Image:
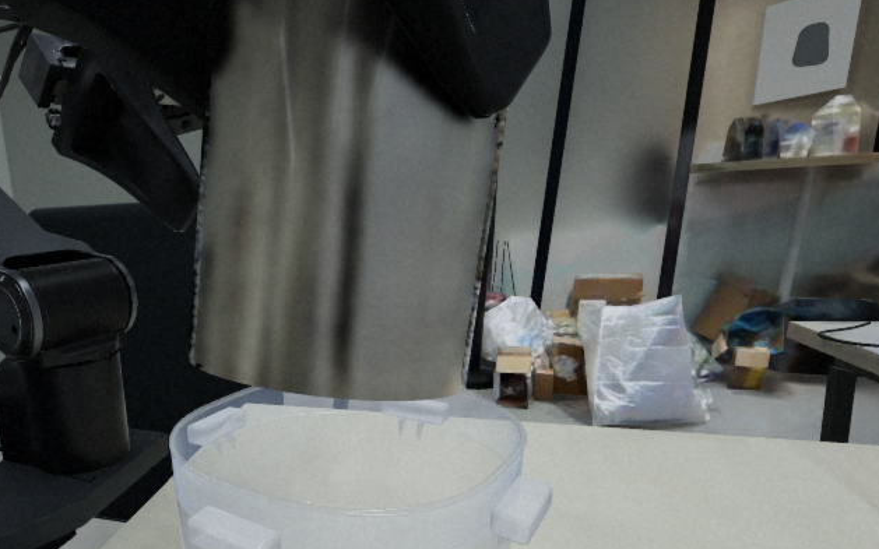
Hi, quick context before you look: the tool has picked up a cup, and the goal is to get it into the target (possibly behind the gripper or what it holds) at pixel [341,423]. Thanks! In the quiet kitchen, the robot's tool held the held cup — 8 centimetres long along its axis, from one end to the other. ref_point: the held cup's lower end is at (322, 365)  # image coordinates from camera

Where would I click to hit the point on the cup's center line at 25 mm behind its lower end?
(333, 267)
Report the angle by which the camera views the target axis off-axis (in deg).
68
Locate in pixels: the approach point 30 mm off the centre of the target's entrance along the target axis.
(340, 300)
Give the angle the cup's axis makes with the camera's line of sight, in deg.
80
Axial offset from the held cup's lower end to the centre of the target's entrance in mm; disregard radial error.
11 mm
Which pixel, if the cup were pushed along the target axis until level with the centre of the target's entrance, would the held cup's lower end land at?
(323, 405)
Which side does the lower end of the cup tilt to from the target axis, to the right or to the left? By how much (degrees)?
7 deg left
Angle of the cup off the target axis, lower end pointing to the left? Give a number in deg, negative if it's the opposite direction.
7
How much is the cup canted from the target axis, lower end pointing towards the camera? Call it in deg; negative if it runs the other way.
6
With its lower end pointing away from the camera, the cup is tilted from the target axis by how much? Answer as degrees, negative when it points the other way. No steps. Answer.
-6
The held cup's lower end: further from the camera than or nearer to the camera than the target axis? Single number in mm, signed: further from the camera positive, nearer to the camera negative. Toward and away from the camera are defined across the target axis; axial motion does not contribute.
13
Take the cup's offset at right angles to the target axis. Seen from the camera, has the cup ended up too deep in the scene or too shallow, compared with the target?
Too deep
